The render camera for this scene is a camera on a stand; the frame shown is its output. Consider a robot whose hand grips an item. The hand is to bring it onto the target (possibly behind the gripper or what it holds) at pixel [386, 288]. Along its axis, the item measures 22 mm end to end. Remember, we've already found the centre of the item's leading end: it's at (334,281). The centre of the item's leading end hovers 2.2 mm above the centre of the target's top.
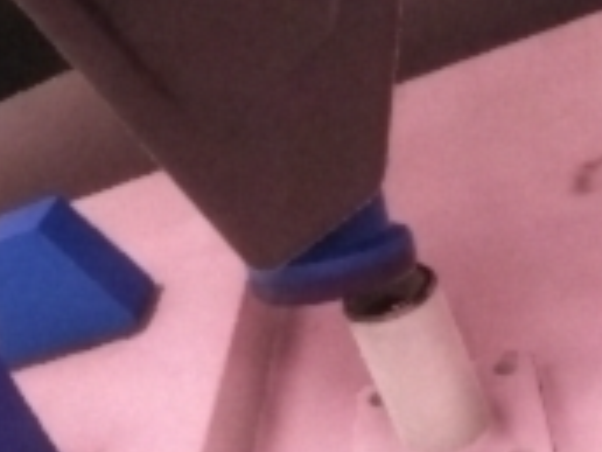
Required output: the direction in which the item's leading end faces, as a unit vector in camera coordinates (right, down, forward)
[0.23, 0.96, 0.14]
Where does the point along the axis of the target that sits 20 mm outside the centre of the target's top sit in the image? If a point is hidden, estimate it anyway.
(297,78)
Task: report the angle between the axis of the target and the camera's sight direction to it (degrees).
61 deg
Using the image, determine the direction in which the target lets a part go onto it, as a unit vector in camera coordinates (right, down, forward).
[0.42, 0.83, 0.36]
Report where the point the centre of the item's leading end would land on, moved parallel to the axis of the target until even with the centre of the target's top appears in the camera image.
(344,301)
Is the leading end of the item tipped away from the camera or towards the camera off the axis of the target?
Towards
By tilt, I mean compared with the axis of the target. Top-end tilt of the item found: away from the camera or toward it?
The top end is tilted 15° away from the camera.
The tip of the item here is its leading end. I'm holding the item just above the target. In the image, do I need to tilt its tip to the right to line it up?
Yes
